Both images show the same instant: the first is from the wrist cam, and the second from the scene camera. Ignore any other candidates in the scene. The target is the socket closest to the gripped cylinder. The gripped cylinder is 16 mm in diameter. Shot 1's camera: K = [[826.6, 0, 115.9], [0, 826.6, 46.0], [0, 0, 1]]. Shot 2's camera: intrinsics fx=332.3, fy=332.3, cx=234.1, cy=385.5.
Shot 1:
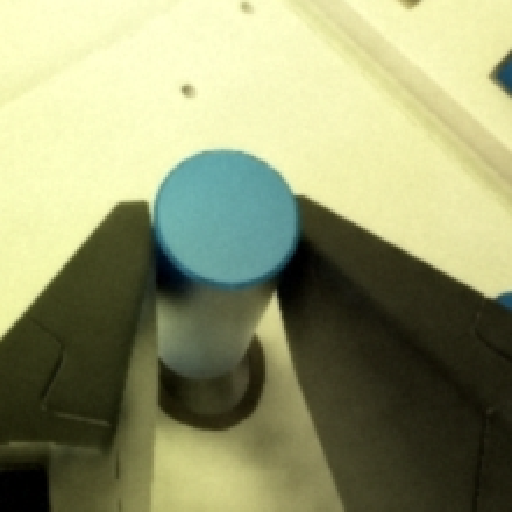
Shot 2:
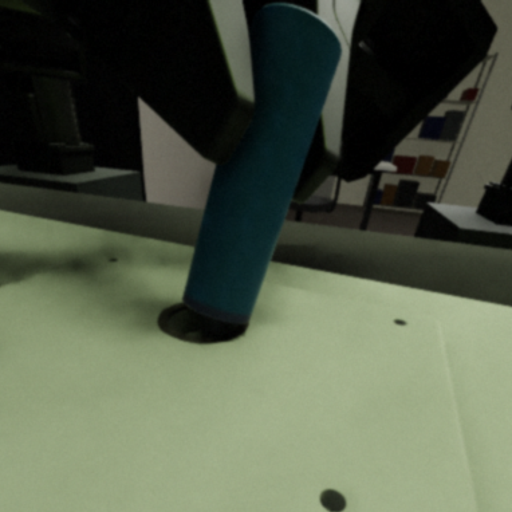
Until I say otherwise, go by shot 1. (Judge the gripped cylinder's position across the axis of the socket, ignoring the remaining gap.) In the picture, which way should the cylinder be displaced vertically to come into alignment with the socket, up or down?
Down

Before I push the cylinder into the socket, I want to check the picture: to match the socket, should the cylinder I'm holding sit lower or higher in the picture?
lower

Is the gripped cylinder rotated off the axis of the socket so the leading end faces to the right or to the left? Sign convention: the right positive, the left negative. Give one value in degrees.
18

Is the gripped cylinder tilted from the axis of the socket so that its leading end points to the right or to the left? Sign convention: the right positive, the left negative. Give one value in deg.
18

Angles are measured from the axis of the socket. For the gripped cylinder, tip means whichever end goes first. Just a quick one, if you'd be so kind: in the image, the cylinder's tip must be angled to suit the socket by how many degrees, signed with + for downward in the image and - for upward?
+6°
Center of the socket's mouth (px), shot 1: x=202, y=358
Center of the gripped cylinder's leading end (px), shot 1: x=199, y=327
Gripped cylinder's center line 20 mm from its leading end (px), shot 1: x=208, y=290
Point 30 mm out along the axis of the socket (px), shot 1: x=286, y=288
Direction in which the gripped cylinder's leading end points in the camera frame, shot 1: [0.02, 0.54, 0.84]
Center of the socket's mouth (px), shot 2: x=203, y=319
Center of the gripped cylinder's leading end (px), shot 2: x=216, y=311
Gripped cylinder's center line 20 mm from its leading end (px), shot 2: x=243, y=218
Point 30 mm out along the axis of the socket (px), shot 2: x=204, y=172
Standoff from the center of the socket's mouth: 3.6 mm
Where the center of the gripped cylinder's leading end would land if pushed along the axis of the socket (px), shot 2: x=215, y=325
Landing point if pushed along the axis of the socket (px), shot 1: x=191, y=334
